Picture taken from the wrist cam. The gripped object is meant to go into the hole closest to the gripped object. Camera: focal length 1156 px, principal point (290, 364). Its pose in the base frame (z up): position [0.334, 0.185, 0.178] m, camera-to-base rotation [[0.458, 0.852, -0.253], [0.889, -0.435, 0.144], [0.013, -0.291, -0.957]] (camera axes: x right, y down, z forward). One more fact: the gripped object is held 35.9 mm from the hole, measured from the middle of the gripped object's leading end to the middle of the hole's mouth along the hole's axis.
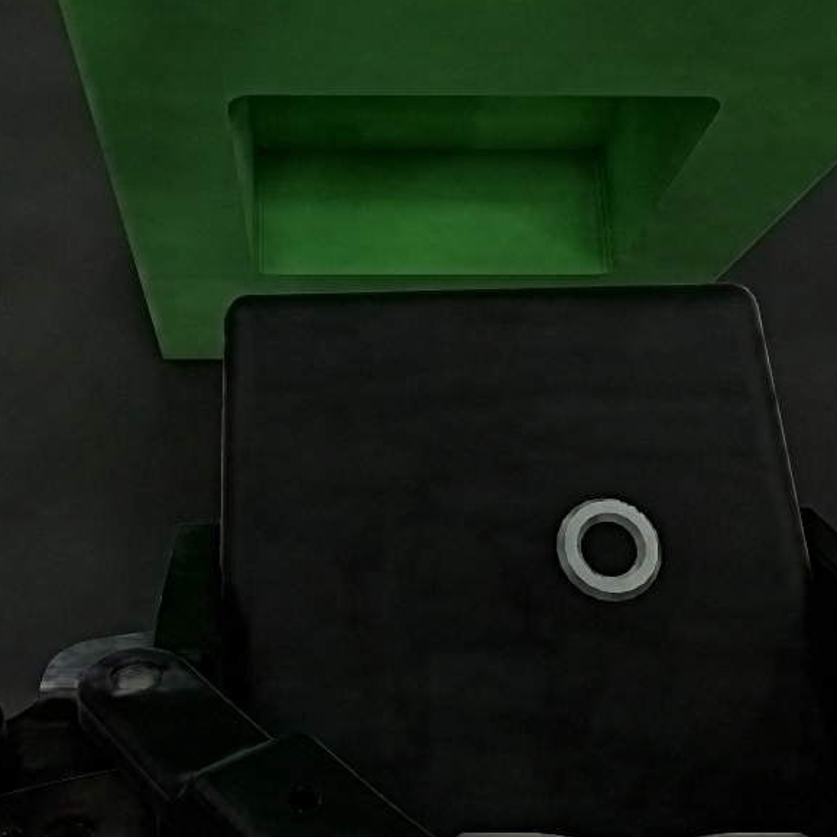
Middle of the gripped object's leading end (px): (467, 383)
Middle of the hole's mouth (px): (451, 200)
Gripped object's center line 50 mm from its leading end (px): (497, 694)
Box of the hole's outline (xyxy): [229, 94, 746, 274]
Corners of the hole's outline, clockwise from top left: (229, 94), (746, 96), (608, 274), (240, 274)
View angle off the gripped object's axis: 67 deg
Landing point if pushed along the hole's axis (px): (456, 185)
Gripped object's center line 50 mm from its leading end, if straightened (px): (484, 698)
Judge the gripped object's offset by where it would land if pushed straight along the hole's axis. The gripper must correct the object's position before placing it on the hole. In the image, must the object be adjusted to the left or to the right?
To the left
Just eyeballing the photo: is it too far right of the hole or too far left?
It's too far right.
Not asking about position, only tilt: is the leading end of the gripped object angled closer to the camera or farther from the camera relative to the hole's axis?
Farther
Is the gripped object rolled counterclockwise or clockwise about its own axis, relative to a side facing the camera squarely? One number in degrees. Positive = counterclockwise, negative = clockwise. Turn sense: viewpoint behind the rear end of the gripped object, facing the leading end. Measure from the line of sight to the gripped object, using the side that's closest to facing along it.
-10
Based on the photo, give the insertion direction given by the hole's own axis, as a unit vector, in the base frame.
[-0.89, 0.45, 0.00]
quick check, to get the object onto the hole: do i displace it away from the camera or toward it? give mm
away from the camera, 6.0 mm
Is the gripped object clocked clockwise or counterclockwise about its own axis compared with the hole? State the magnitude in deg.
Counterclockwise, 1 deg
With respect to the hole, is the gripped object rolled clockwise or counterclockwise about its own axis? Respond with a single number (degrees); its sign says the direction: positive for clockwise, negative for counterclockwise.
-1
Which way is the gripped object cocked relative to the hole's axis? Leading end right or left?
Left
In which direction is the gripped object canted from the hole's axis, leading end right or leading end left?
Left
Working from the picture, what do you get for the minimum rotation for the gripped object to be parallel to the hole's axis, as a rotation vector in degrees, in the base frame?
[3, 7, -1]
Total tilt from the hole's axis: 8 deg
